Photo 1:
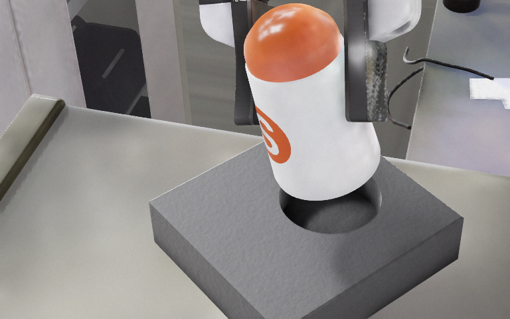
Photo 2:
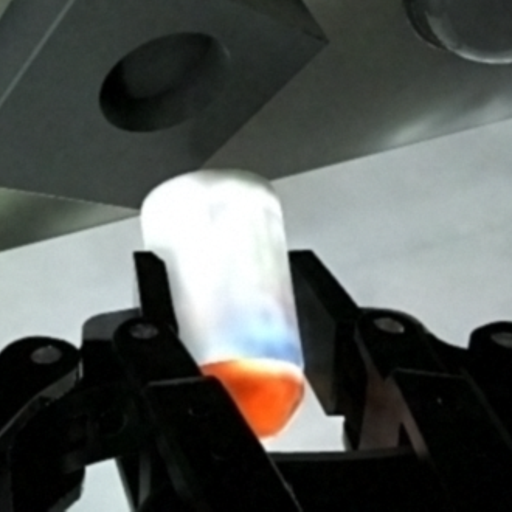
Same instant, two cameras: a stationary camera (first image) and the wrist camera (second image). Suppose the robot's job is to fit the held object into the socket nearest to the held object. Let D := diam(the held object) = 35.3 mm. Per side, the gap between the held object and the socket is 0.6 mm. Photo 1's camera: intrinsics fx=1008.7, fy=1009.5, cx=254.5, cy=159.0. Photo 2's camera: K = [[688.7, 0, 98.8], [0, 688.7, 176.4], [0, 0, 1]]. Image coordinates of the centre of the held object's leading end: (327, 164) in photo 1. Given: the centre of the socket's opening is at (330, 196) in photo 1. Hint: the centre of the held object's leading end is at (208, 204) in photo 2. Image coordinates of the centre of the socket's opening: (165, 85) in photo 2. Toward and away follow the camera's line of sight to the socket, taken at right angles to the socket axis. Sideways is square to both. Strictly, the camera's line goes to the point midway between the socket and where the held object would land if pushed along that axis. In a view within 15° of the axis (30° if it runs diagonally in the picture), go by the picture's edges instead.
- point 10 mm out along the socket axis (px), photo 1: (330, 176)
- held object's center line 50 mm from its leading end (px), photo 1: (290, 38)
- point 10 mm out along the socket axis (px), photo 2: (178, 113)
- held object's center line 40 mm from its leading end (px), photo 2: (231, 357)
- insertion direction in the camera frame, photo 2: [-0.27, -0.78, 0.56]
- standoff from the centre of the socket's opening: 29.4 mm
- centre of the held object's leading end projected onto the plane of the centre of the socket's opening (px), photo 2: (170, 120)
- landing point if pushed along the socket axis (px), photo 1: (326, 227)
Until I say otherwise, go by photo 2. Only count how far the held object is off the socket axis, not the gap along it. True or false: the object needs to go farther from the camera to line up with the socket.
False
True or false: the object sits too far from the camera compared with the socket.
True
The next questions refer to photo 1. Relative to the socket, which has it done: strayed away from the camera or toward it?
toward
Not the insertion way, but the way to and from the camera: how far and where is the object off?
15.2 mm too close to the camera
